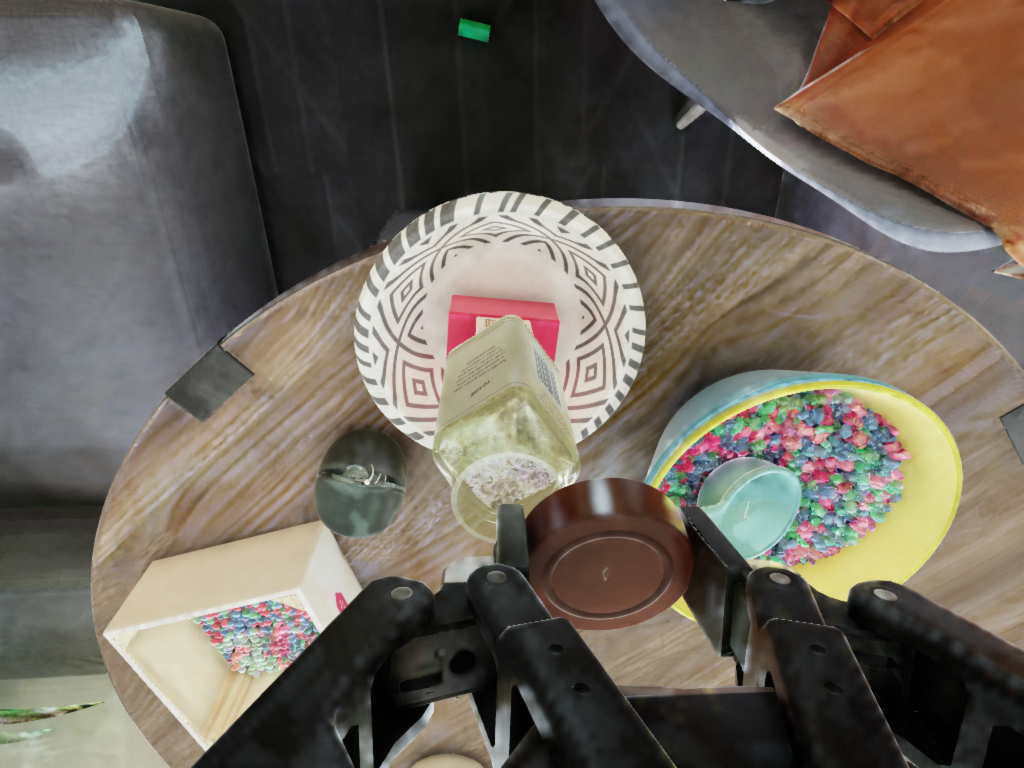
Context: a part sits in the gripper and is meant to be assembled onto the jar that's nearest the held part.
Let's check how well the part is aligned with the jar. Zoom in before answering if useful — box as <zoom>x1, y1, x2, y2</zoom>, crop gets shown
<zoom>390, 300, 790, 700</zoom>
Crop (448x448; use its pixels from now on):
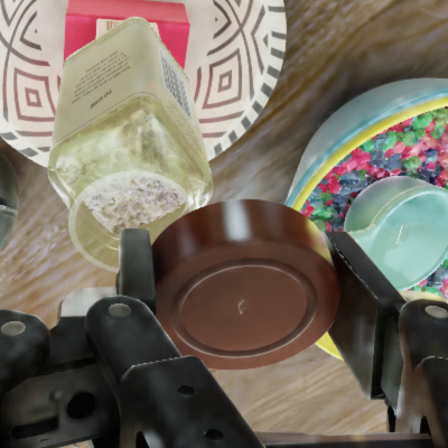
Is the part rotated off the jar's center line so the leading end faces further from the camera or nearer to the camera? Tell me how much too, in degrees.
5° nearer
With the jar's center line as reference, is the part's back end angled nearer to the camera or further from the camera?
Further
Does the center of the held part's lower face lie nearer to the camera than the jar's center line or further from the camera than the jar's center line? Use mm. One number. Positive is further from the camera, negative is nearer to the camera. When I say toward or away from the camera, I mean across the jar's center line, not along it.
-9.9
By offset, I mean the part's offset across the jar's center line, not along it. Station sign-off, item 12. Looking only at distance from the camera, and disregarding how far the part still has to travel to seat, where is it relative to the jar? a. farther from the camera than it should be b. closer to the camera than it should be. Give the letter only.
b
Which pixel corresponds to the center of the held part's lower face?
[235, 268]
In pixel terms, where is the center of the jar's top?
[133, 224]
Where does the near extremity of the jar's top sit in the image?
[124, 171]
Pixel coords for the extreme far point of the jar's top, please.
[141, 273]
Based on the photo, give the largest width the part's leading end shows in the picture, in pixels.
185
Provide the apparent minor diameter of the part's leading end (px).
129
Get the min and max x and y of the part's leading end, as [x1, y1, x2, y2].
[143, 198, 327, 329]
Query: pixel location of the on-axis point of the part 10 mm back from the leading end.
[242, 302]
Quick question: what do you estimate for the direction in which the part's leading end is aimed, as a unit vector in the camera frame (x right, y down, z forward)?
[-0.03, -0.54, 0.84]
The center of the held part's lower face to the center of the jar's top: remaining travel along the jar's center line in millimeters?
34.0 mm
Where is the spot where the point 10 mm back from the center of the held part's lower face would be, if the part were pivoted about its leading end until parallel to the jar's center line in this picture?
[242, 299]
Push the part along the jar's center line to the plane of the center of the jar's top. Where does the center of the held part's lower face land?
[215, 186]
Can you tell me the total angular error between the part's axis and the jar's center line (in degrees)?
5
